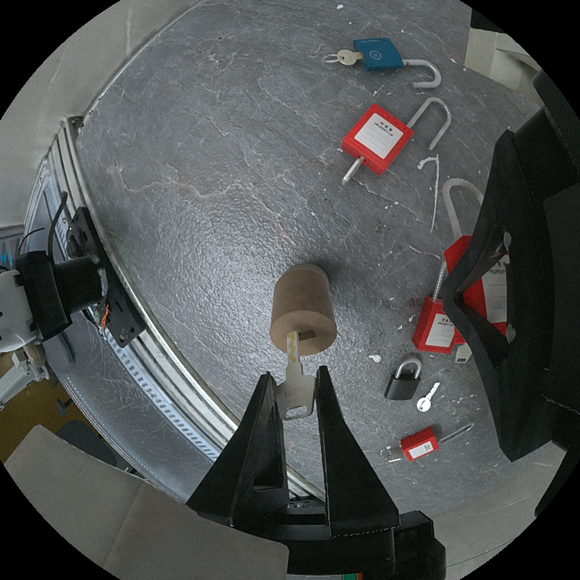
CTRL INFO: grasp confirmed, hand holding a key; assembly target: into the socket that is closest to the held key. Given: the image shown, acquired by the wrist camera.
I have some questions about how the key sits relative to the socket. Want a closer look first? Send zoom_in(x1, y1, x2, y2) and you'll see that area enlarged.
zoom_in(230, 260, 340, 370)
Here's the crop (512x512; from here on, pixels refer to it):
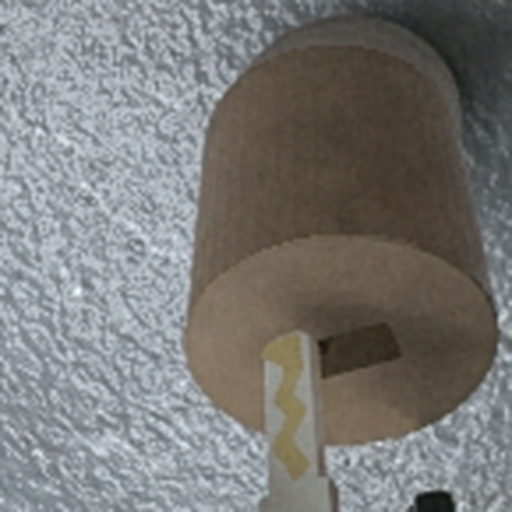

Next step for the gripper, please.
Tilt the key's back end 5 degrees closer to the camera, pivoting on its leading end. Turn it 11 degrees clockwise, as seen from its back end. Shift the key 7.1 mm right and 9.4 mm farther from the camera. Then guide it straight in.

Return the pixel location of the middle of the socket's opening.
(342, 353)

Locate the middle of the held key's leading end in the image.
(288, 338)

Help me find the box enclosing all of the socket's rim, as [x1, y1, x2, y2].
[280, 320, 404, 384]

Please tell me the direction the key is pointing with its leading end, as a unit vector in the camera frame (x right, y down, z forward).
[-0.03, -0.66, 0.75]

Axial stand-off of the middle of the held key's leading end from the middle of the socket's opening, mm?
5.6 mm

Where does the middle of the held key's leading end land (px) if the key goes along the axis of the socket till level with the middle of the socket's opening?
(288, 307)

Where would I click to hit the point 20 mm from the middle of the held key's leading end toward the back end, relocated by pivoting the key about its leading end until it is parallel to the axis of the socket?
(289, 464)
